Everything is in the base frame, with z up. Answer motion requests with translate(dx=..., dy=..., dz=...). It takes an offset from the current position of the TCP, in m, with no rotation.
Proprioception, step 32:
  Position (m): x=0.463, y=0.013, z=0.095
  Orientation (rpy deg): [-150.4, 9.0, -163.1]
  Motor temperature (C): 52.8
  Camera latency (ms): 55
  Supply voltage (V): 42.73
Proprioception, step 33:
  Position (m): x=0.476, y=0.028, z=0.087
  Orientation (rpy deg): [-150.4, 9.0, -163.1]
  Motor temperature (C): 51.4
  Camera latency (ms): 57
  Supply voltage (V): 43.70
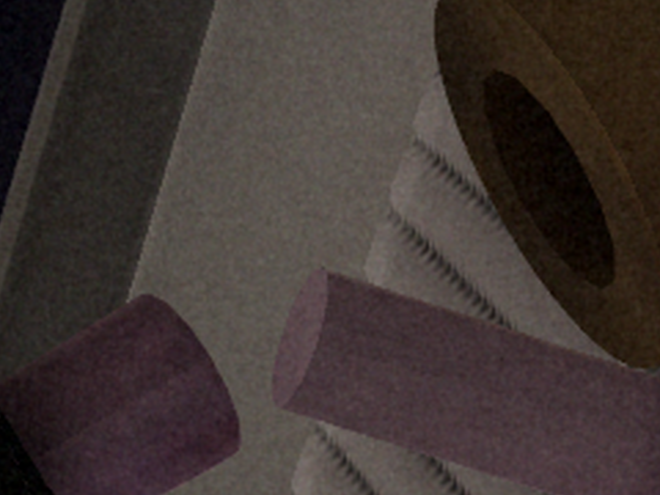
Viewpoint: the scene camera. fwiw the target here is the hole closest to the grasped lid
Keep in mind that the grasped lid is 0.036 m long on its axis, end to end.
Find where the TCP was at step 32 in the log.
x=0.463, y=0.013, z=0.095
